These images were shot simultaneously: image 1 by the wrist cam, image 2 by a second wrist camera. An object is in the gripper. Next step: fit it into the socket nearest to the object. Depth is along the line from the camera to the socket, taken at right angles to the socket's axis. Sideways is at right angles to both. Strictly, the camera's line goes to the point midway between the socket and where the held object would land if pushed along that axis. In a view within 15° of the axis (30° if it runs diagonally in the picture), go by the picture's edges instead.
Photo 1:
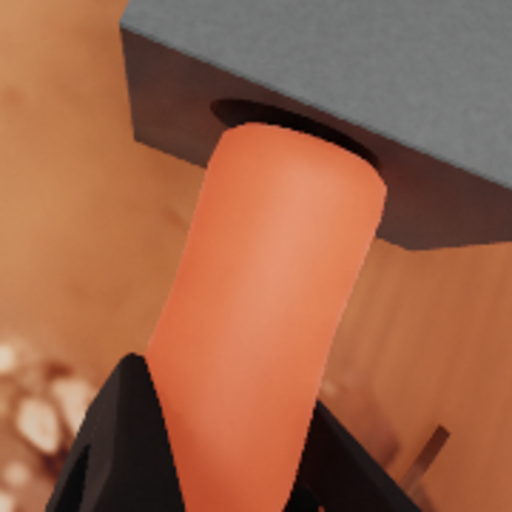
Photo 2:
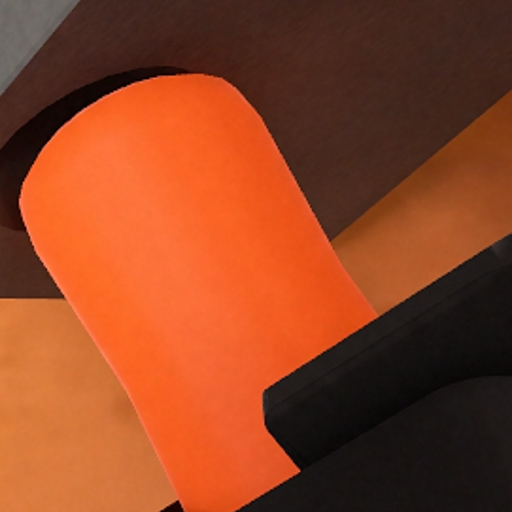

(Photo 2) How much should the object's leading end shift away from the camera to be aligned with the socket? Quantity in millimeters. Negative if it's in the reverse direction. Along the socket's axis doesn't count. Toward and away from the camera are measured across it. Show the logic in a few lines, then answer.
Photo 2: leading end at [124, 148], socket at [99, 154]
Photo 1: leading end at [307, 153], socket at [295, 139]
Let g be the gap along the axis, d the offset away from photo 2's camera, and s the offset to the right in photo 2
s ≈ 3.3 mm
In photo 2 it looks 0.8 mm out along the axis: 0.87 g + 0.49 d - 0.01 s = 0.8
In photo 1 it looks 3.1 mm across the axis (right is positive): -0.64 d + 0.77 s = 3.1
Solving: g = 1.4 mm, d = -0.9 mm
Answer: 0.9
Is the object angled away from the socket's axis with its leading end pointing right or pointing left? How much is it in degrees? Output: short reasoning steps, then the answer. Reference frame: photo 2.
Leading end at [124, 148]
30 mm back along its center line: [234, 332]
If it were straight, that would be at [230, 336]
The difference has a component of 5.4 px right
At about 8.29 px/mm, that's 5.4 / 8.29 = 0.7 mm
Its rear end leans asin(0.7 / 30) = 1° that way, so its leading end points left
Answer: left, 1°
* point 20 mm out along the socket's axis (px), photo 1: [257, 239]
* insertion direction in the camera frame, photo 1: [0.34, -0.89, 0.31]
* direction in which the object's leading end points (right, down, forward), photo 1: [0.32, -0.90, 0.31]
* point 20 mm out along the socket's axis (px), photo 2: [165, 274]
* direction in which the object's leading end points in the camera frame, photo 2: [-0.38, -0.77, 0.52]
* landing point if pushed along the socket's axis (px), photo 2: [120, 140]
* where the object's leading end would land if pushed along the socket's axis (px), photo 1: [309, 146]
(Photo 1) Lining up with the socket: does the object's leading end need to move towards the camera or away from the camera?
towards
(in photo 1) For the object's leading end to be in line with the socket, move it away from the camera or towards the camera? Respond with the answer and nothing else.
towards
